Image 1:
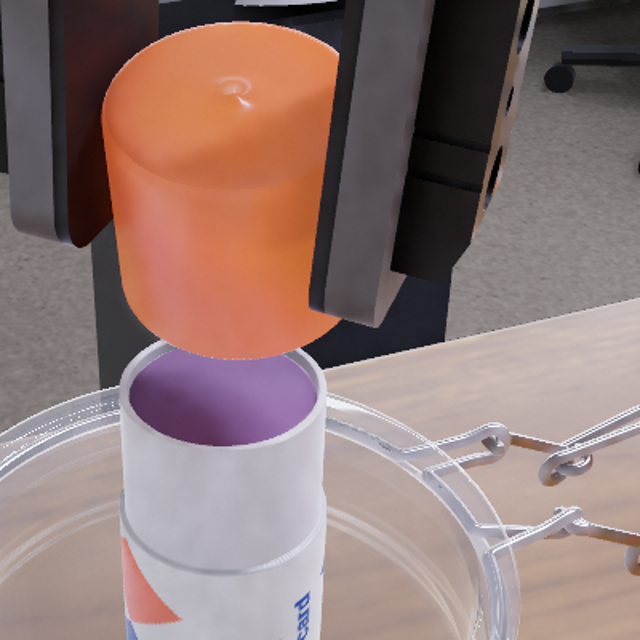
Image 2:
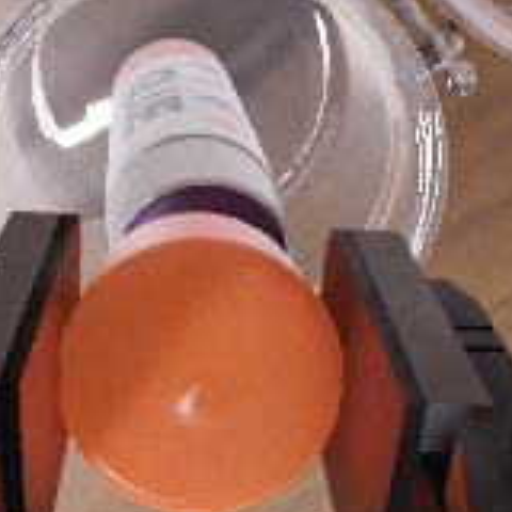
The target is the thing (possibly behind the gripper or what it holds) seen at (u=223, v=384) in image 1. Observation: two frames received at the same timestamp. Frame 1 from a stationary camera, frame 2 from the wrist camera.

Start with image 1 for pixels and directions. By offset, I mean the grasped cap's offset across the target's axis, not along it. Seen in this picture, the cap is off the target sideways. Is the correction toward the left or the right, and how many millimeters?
Toward the left, 2.1 mm
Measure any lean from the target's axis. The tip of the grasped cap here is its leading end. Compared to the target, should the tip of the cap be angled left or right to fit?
Left.
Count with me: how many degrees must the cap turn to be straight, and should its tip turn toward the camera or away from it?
15 degrees, toward the camera.
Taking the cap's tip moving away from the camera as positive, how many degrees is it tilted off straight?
15°
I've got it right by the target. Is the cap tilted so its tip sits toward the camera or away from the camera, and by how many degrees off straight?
Tip away from the camera, 15°
